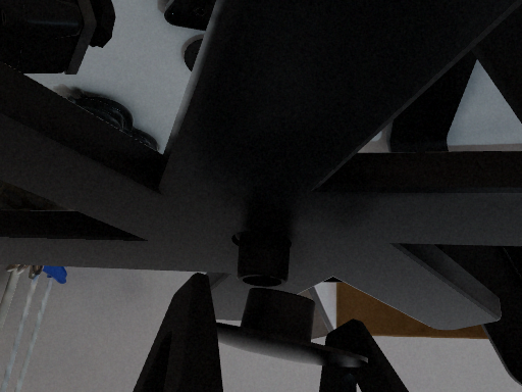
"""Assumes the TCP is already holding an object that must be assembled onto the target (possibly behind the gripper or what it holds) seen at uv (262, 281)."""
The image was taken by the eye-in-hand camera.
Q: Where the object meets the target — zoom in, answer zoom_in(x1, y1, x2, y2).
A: zoom_in(200, 202, 390, 392)
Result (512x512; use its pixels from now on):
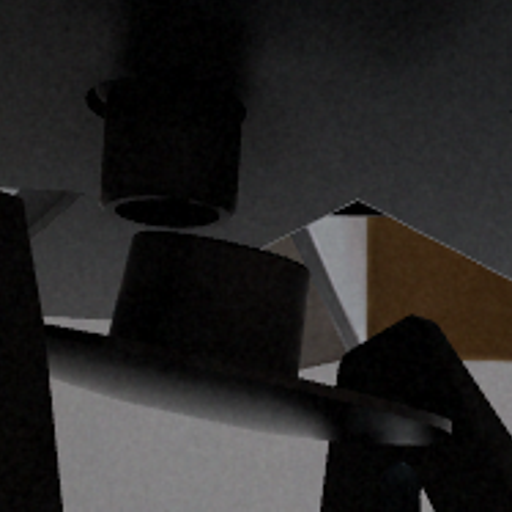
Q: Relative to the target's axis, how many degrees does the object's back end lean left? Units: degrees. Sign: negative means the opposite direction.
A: +8
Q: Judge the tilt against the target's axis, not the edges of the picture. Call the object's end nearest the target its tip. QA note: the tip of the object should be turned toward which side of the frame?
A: Left
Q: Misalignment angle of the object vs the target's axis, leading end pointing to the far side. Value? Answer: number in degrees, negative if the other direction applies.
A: -6
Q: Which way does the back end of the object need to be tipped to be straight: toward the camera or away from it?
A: The back end needs to be tipped toward the camera.
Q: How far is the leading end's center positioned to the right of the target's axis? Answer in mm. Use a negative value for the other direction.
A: +6.1
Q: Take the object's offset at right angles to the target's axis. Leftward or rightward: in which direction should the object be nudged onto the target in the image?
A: Leftward
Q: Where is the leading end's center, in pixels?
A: (222, 252)
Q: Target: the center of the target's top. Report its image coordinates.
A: (167, 214)
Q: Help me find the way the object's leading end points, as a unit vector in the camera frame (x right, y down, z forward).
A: [0.21, -0.92, 0.32]
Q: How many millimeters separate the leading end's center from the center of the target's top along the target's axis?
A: 4.4 mm
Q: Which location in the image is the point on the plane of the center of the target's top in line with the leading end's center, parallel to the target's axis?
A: (224, 211)
